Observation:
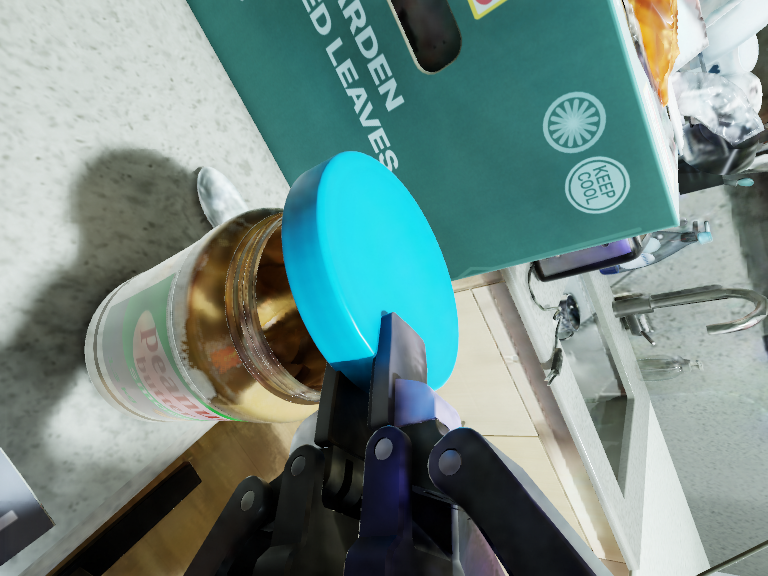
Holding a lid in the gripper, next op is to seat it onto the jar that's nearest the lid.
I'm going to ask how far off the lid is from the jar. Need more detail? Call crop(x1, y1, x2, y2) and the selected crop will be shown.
crop(90, 60, 550, 520)
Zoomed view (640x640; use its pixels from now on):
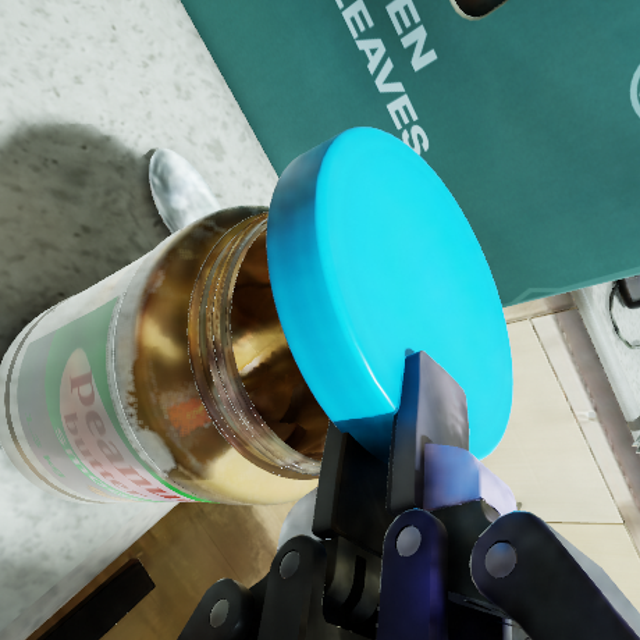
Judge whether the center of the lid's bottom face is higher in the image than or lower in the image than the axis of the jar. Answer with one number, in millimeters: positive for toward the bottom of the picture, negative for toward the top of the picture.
-3.6
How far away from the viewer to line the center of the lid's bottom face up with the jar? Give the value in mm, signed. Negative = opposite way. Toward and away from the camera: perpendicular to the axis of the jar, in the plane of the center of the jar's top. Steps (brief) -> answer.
Leading end at [388, 305], jar at [339, 331]
Gap along the axis ≈ 28.9 mm
Pushed straight on, it lands at [322, 324]
Its miss has a component of 15.3 px toward the viewer
Scale that way ≈ 2.31 px/mm
Offset = 15.3 / 2.31 = 6.6 mm
Final answer: 6.6
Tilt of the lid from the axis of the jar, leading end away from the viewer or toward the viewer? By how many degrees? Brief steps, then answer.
If it were straight, the lid would be seen about 49° from end-on
It's seen about 60° from end-on
Its back end leans 60 - 49 = 11° away from the viewer, so its leading end points toward the viewer
Final answer: Toward, 11°
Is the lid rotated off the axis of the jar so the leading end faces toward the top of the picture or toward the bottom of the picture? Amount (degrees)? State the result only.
Down, 5°
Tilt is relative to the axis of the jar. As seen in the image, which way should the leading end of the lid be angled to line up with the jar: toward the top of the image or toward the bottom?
top
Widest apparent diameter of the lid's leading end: 343 px
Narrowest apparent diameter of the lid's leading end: 174 px
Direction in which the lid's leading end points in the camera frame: [-0.82, 0.32, 0.47]
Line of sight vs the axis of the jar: 44°
